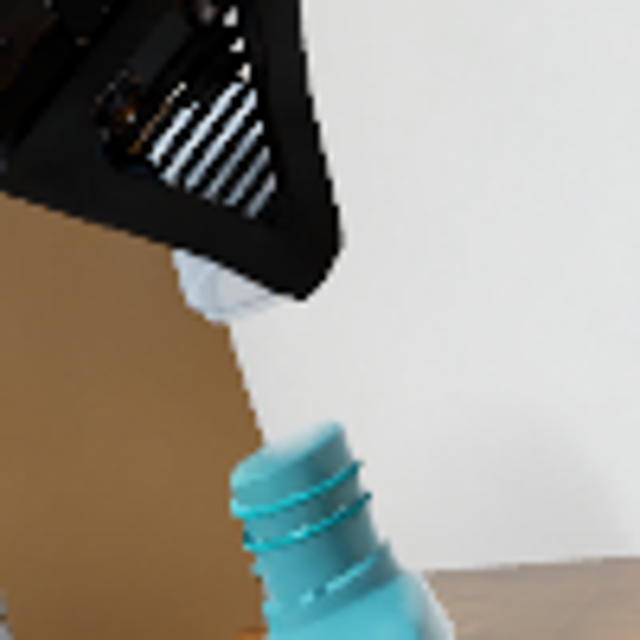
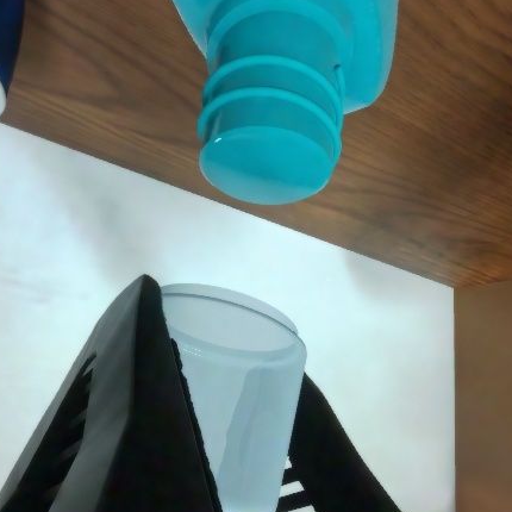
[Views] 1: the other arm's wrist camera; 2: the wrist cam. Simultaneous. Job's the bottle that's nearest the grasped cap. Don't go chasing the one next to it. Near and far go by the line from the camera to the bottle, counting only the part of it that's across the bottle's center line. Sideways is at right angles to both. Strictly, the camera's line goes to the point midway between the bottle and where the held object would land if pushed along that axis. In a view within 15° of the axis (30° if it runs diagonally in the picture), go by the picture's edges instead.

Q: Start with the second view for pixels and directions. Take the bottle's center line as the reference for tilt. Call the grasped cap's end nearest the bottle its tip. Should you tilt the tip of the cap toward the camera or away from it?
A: toward
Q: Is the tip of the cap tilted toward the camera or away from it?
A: away
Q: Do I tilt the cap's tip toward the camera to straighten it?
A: Yes.
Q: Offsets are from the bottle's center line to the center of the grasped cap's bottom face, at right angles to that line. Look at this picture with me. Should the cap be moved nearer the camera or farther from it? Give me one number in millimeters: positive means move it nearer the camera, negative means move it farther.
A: +4.7 mm
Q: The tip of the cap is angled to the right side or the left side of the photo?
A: It is angled to the right side.
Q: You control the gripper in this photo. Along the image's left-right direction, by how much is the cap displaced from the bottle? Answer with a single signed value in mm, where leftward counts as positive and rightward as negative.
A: +4.6 mm
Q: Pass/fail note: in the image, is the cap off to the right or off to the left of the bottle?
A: Off to the left
